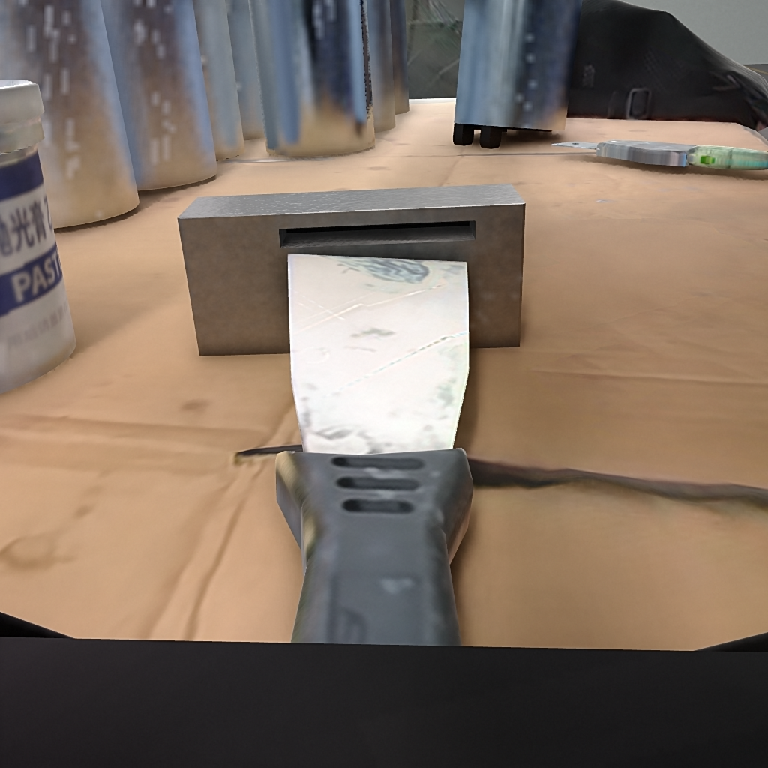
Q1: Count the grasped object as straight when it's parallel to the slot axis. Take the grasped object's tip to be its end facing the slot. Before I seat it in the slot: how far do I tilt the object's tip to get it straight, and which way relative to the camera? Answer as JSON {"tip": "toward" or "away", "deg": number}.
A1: {"tip": "away", "deg": 6}
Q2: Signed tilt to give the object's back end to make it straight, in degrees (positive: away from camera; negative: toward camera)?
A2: -6°
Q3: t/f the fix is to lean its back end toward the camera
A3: true
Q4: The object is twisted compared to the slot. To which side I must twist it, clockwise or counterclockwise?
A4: Counterclockwise
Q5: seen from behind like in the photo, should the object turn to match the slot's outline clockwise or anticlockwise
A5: anticlockwise
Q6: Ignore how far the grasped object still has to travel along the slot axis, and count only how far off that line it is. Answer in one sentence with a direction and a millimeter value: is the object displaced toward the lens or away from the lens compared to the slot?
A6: It is displaced 6.9 mm away from the lens.
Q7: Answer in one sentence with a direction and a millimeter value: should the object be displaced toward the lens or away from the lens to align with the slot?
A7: It should be displaced 6.9 mm toward the lens.
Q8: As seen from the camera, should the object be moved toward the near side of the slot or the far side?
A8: near
